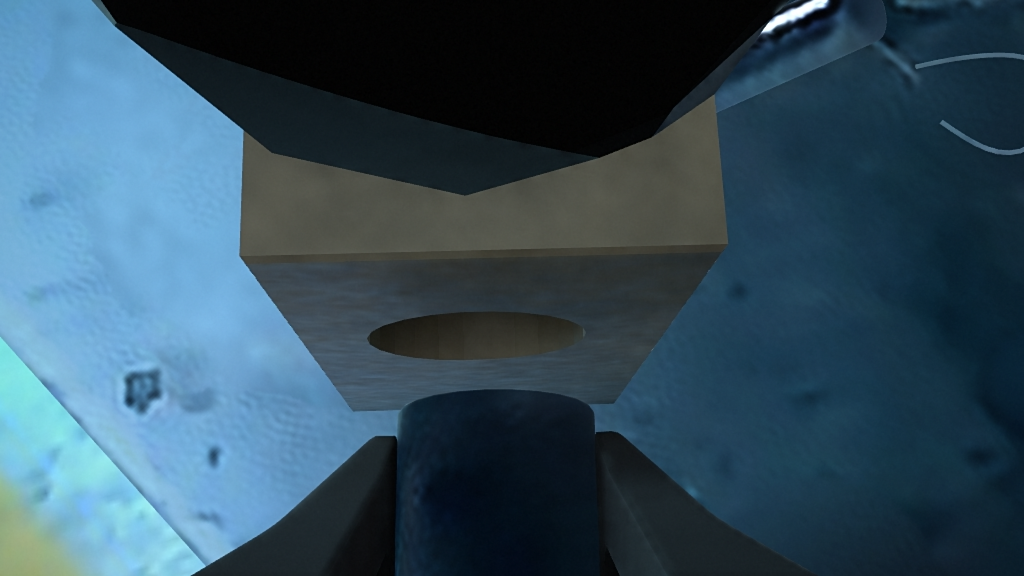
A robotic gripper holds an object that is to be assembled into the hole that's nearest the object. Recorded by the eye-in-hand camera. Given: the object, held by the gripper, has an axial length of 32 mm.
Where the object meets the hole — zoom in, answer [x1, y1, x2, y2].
[230, 136, 670, 576]
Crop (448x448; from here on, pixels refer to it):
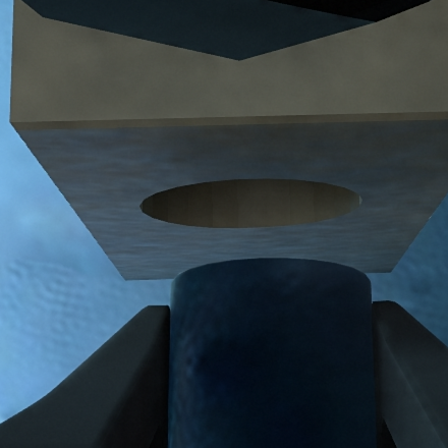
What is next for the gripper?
Tilt the object's rear end 4° away from the camera, pivoting on its leading end. Move the object 2.2 mm left and 7.7 mm away from the camera. Then slide it straight in.
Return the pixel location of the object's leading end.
[270, 280]
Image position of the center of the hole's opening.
[251, 206]
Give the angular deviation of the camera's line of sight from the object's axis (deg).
77°
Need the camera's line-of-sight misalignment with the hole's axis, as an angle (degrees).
77°
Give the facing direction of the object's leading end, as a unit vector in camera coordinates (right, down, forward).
[-0.01, -0.94, 0.33]
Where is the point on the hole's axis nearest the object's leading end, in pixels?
[253, 290]
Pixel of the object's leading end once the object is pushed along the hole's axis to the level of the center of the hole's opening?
[268, 191]
